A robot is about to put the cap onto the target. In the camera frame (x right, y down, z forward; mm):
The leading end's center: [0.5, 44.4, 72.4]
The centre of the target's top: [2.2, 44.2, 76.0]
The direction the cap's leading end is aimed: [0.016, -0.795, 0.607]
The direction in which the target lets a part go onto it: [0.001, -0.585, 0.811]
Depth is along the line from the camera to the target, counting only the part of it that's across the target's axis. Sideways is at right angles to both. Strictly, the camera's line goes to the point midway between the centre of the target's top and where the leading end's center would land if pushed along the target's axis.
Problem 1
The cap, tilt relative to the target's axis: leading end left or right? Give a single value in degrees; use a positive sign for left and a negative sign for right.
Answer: -1
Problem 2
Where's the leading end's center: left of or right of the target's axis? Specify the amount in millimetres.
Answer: Left, 2 mm
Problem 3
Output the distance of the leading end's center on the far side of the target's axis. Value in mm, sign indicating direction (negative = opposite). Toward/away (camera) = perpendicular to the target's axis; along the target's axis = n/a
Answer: -2
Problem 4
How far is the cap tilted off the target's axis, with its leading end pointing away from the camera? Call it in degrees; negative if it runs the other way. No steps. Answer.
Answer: -17
